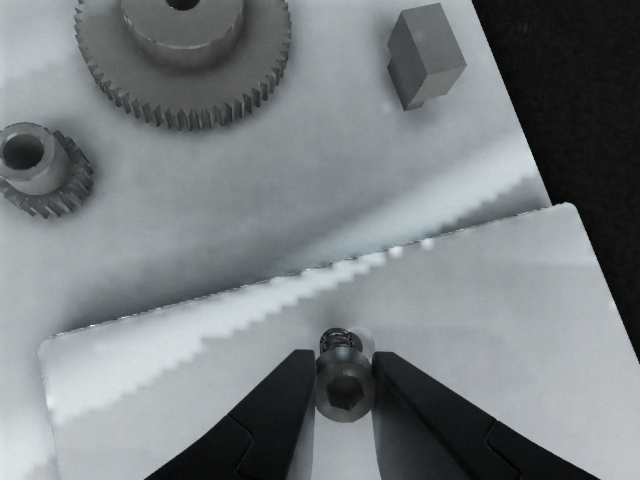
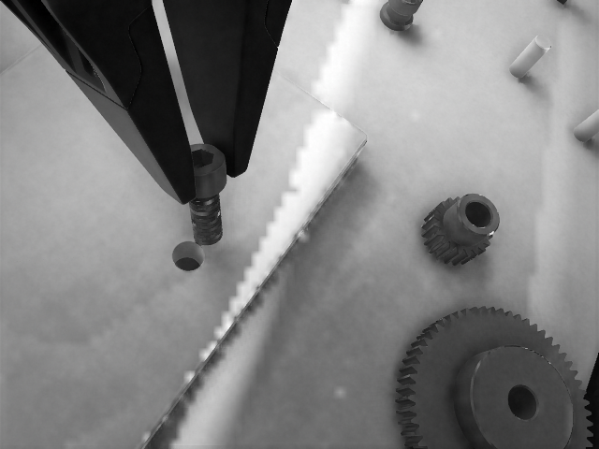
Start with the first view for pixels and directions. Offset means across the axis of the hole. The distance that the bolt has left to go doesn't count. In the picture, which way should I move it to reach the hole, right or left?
right

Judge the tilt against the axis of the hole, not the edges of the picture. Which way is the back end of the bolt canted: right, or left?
It's canted left.

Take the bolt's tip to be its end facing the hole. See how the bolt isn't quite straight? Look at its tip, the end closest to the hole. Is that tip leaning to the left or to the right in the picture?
Right

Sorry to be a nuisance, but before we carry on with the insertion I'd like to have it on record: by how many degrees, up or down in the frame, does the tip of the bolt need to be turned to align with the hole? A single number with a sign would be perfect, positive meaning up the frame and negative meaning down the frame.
-22.5°

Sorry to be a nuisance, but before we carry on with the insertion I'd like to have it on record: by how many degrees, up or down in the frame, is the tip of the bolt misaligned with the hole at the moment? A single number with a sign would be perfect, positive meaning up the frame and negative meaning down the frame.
+22.5°
